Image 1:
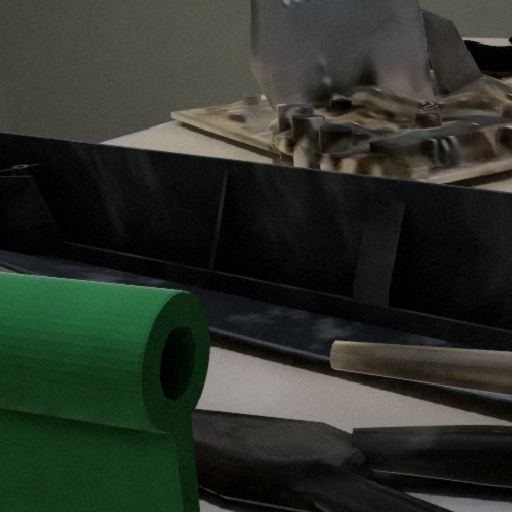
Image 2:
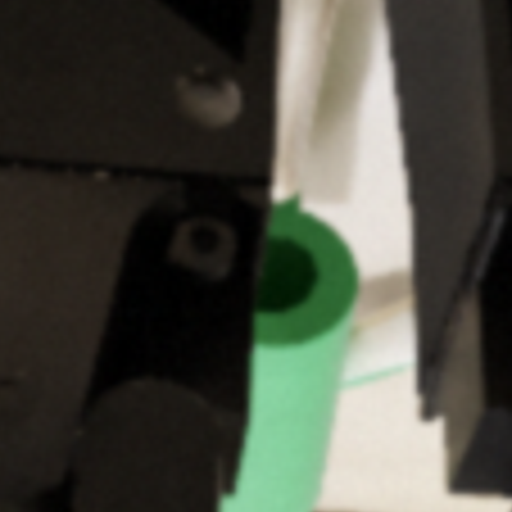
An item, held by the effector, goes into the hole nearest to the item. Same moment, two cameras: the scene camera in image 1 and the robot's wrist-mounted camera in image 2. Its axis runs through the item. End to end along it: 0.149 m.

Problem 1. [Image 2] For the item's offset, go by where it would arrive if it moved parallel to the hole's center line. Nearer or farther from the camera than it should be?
nearer

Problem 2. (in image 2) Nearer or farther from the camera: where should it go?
farther

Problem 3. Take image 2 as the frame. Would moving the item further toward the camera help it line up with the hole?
No
